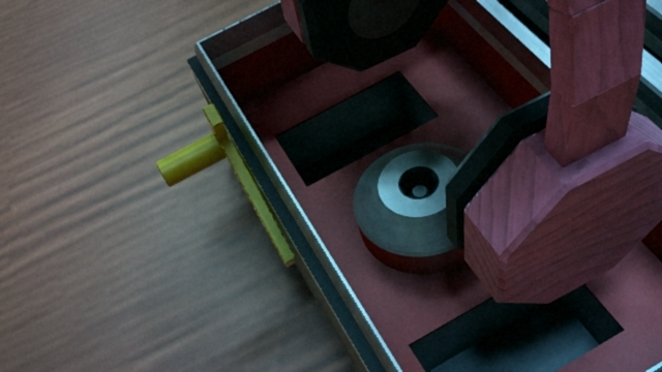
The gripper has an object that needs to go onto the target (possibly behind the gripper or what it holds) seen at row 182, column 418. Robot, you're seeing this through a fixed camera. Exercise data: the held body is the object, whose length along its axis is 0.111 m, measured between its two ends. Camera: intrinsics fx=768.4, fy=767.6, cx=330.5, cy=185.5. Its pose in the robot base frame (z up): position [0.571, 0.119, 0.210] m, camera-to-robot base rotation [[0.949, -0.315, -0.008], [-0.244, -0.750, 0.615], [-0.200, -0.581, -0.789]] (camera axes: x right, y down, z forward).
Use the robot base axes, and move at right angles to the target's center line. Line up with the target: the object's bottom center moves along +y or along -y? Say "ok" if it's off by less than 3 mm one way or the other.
-y
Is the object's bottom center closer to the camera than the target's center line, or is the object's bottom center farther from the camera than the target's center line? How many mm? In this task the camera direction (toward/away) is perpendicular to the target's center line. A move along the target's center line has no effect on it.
farther, 9 mm
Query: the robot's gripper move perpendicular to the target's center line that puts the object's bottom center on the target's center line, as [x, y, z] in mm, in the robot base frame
[-11.9, -6.2, 0.0]
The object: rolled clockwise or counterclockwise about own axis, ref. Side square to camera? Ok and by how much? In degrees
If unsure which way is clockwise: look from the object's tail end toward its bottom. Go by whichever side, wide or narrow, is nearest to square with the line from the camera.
counterclockwise, 31 degrees
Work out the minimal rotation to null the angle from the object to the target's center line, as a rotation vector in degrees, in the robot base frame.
[0, -3, 0]
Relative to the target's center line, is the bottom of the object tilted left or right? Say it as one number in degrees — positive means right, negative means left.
-3
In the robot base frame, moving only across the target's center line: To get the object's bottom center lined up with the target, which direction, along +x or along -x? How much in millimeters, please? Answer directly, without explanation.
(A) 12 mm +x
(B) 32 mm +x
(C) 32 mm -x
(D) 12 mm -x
D
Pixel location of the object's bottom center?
(450, 133)
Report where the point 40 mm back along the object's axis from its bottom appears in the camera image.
(447, 17)
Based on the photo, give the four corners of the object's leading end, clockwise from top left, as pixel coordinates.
(325, 35), (386, 7), (619, 266), (541, 309)
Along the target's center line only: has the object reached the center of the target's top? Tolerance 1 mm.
no
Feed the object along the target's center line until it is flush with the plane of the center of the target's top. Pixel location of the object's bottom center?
(453, 151)
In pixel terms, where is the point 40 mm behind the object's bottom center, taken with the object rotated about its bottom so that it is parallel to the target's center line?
(437, 20)
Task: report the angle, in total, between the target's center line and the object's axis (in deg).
3 degrees
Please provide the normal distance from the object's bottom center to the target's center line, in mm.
13 mm
